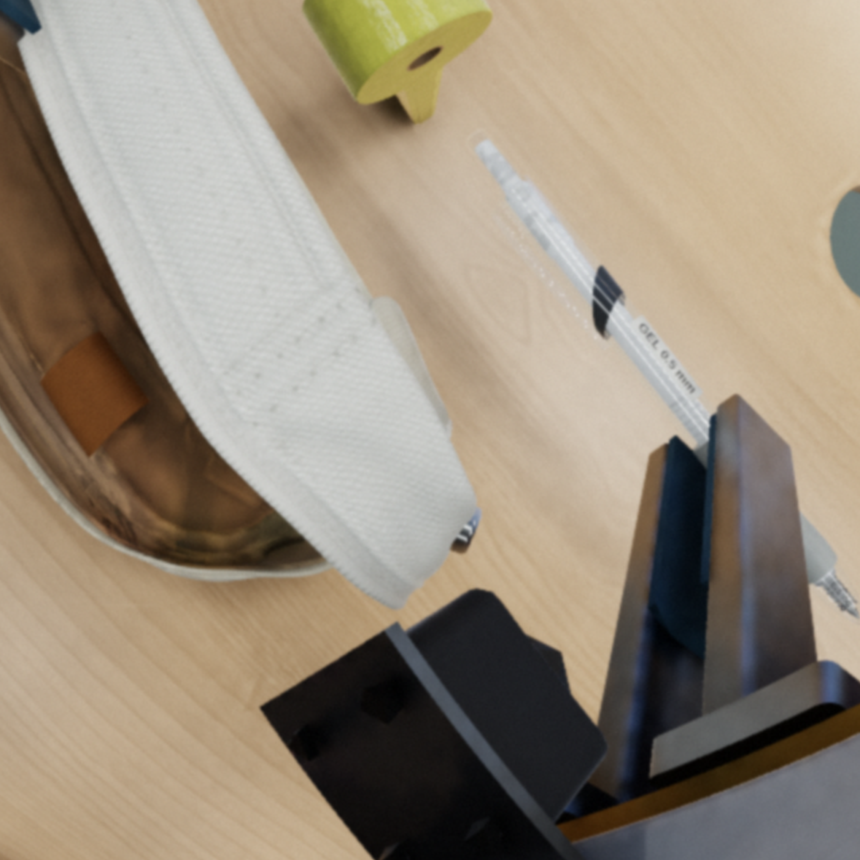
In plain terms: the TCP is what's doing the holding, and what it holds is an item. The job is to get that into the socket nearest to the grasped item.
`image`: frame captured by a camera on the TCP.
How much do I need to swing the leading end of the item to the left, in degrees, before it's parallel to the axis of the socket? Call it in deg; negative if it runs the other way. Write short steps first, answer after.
Leading end at (474, 135)
50 mm back along its center line: (605, 303)
If it were straight, that would be at (590, 312)
The difference has a component of 16.4 px to the right
At about 4.33 px/mm, that's 16.4 / 4.33 = 3.8 mm
Its back end leans asin(3.8 / 50) = 4° that way, so its leading end points to the left
Final answer: -4
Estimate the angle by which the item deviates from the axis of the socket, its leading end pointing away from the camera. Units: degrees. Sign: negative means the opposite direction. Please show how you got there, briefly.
If it were straight, the item would be seen about 83° from end-on
It's seen about 71° from end-on
Its back end leans 83 - 71 = 12° nearer to the camera, so its leading end points further from the camera
Final answer: 12
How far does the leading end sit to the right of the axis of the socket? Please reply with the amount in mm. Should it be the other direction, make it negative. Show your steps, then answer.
Leading end at (474, 135), socket at (425, 58)
Gap along the axis ≈ 21.5 mm
Pushed straight in, it lands at (426, 60)
Its miss has a component of 0.0 px to the right
Scale that way ≈ 4.27 px/mm
Offset = 0.0 / 4.27 = 0.0 mm
Final answer: 0.0
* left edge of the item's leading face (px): (464, 142)
